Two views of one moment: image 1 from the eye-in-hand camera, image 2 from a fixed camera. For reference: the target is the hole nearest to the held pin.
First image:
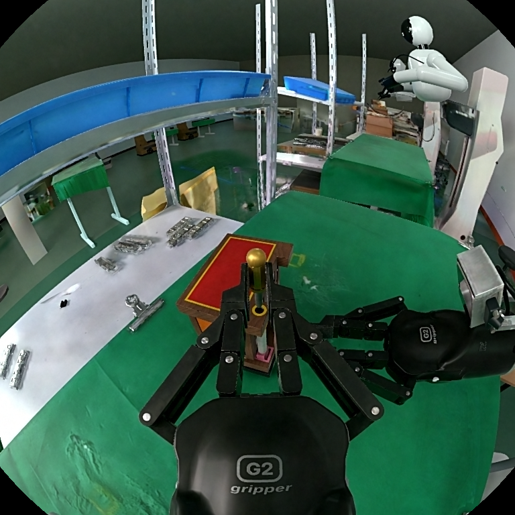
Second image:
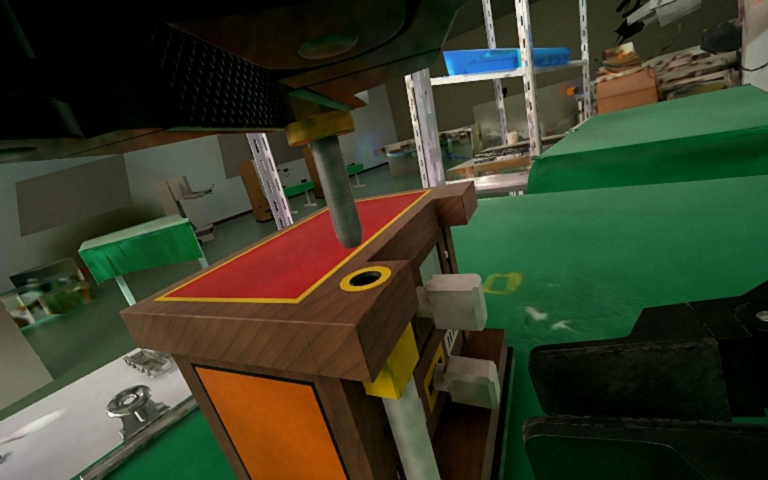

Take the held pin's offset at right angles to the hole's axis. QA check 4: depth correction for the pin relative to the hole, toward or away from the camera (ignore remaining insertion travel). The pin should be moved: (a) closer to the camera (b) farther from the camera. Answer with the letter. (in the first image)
b
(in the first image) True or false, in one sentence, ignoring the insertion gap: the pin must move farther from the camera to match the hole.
True, it must move farther from the camera.
